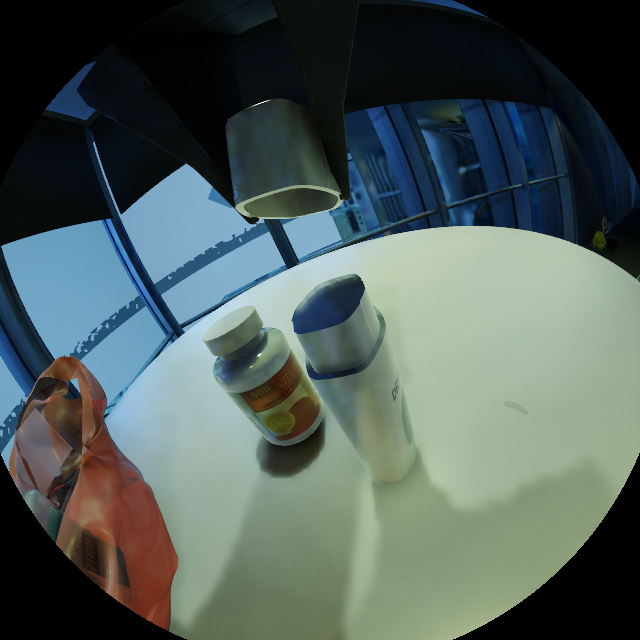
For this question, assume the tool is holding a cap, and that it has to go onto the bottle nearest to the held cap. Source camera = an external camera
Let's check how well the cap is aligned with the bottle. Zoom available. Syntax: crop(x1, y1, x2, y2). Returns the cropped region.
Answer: crop(110, 70, 480, 440)
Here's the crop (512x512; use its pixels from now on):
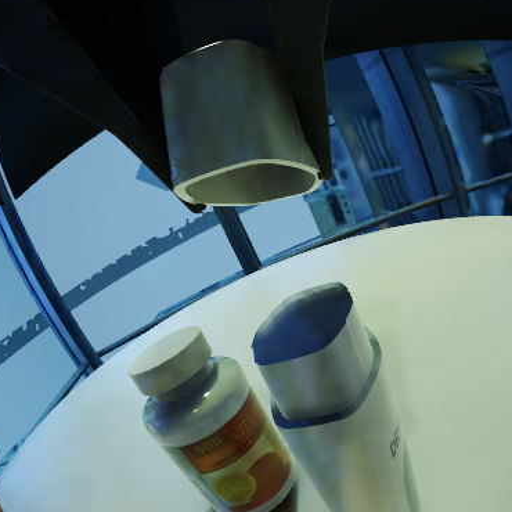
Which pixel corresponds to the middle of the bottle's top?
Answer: (303, 315)
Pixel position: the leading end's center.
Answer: (257, 188)
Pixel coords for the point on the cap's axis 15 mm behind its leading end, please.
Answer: (246, 130)
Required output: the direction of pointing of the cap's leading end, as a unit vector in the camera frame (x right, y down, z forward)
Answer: [0.18, 0.95, 0.27]
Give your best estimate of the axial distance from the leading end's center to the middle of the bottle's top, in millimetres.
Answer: 32 mm
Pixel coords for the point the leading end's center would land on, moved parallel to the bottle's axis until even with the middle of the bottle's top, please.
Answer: (308, 309)
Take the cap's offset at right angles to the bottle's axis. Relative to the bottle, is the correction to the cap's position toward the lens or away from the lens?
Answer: Toward the lens
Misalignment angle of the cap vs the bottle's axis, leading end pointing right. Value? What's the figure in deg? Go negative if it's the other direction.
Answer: -12
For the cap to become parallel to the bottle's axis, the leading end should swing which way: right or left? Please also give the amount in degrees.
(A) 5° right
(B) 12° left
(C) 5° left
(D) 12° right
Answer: D
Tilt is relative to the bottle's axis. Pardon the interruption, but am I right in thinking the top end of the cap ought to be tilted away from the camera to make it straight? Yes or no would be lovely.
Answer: No
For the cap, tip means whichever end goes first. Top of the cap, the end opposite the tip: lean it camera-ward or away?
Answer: Camera-ward
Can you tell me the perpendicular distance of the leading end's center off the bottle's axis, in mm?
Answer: 3 mm
